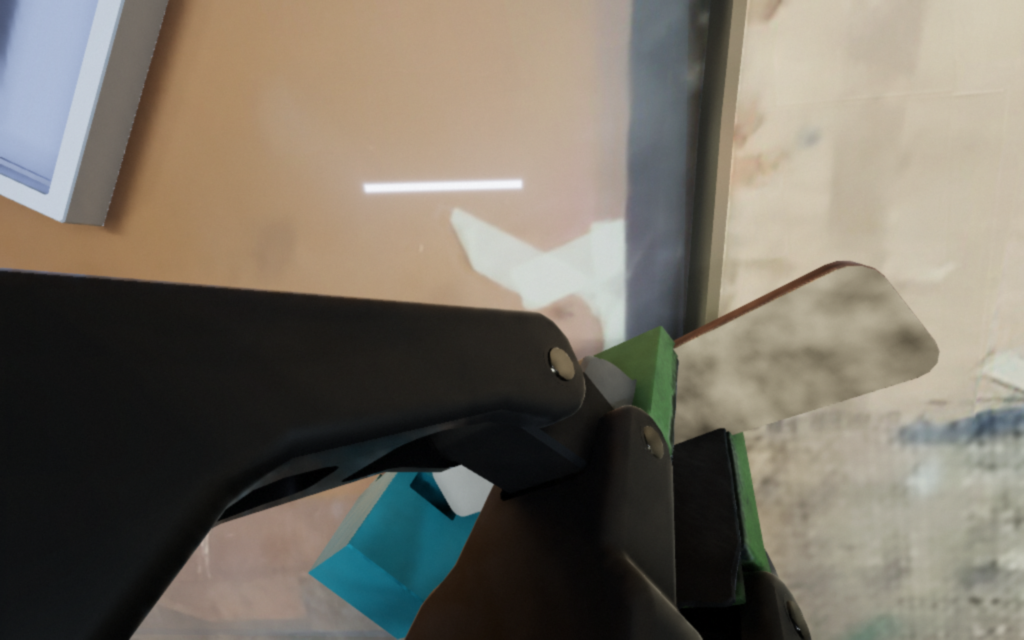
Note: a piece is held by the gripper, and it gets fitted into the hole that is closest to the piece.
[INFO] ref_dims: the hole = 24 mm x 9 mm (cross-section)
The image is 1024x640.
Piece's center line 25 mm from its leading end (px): (486,472)
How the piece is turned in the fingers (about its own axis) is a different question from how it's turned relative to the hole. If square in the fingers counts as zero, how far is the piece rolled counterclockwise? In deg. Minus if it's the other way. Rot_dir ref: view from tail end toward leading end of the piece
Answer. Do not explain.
-12
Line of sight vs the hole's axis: 32°
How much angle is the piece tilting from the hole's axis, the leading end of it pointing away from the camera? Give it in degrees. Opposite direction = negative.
-1
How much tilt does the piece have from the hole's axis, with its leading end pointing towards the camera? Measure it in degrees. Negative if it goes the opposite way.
+1
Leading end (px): (448,488)
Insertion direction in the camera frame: [-0.60, 0.59, 0.54]
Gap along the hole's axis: 9.8 mm
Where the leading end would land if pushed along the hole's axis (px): (436,495)
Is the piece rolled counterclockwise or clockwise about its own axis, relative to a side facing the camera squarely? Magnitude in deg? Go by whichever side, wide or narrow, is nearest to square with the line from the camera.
18° counterclockwise
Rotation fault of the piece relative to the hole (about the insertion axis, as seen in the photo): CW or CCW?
CW
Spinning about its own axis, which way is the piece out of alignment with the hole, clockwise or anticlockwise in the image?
It's out clockwise.
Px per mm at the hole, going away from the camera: 2.1
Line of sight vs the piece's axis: 36°
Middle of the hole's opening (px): (436,494)
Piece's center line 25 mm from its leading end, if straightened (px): (481,465)
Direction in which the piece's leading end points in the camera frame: [-0.67, 0.50, 0.55]
